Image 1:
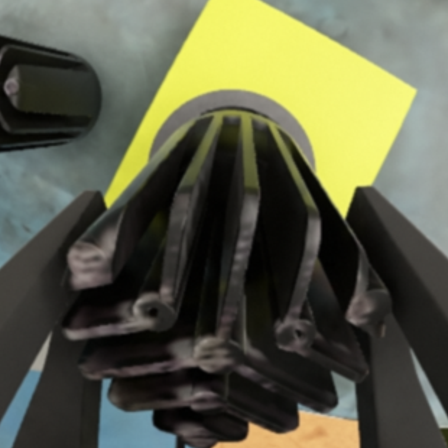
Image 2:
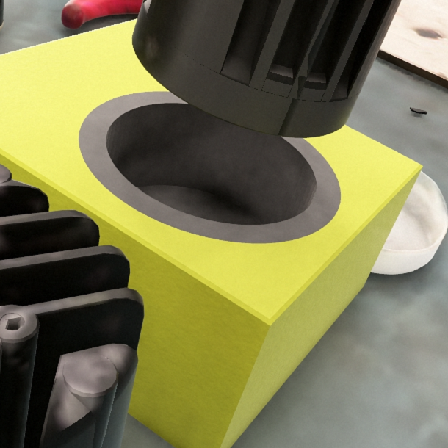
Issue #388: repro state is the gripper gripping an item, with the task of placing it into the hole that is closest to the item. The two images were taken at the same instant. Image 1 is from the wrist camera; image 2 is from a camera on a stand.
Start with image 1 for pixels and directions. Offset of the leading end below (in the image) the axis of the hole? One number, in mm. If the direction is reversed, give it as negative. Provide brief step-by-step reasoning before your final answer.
Leading end at (231, 190), hole at (231, 174)
Gap along the axis ≈ 22.4 mm
Pushed straight in, it lands at (231, 177)
Its miss has a component of 2.4 px toward the bottom of the picture
Scale that way ≈ 2.68 px/mm
Offset = 2.4 / 2.68 = 0.9 mm
Answer: 0.9

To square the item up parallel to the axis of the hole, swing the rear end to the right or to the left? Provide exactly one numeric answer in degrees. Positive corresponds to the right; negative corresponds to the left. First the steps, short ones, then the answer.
Leading end at (231, 190)
50 mm back along its center line: (225, 266)
If it were straight, that would be at (229, 249)
The difference has a component of 4.2 px to the left
At about 5.58 px/mm, that's 4.2 / 5.58 = 0.8 mm
Its rear end leans asin(0.8 / 50) = 1° that way, so its leading end points to the right
Answer: 1

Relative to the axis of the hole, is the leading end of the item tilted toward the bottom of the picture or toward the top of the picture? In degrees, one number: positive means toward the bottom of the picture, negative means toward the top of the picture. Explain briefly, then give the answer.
Leading end at (231, 190)
50 mm back along its center line: (225, 266)
If it were straight, that would be at (229, 249)
The difference has a component of 17.9 px toward the bottom of the picture
At about 4.98 px/mm, that's 17.9 / 4.98 = 3.6 mm
Its rear end leans asin(3.6 / 50) = 4° that way, so its leading end points toward the top of the picture
Answer: -4

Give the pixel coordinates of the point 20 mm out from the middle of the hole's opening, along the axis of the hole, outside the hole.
(231, 185)

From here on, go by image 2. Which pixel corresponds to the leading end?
(243, 72)

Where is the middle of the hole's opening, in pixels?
(214, 157)

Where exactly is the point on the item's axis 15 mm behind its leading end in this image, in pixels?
(268, 7)

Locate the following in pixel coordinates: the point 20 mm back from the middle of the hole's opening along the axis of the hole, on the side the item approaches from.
(236, 81)

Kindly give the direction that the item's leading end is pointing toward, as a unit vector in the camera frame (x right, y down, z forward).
[-0.33, 0.74, 0.58]

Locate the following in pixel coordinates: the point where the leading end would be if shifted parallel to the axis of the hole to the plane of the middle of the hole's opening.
(218, 158)
